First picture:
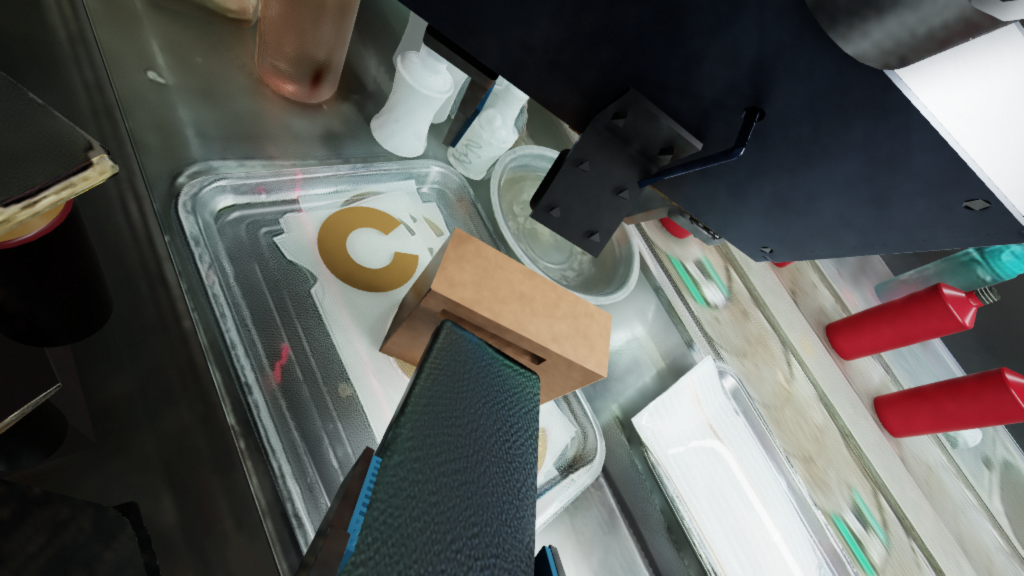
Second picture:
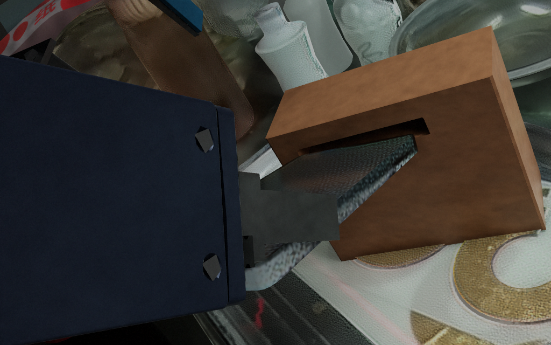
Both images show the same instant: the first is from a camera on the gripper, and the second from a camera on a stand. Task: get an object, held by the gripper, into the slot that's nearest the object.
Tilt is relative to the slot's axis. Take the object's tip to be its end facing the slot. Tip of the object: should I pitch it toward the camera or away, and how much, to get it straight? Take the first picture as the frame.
Toward, 25°
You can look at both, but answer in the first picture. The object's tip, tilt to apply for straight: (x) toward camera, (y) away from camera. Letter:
x
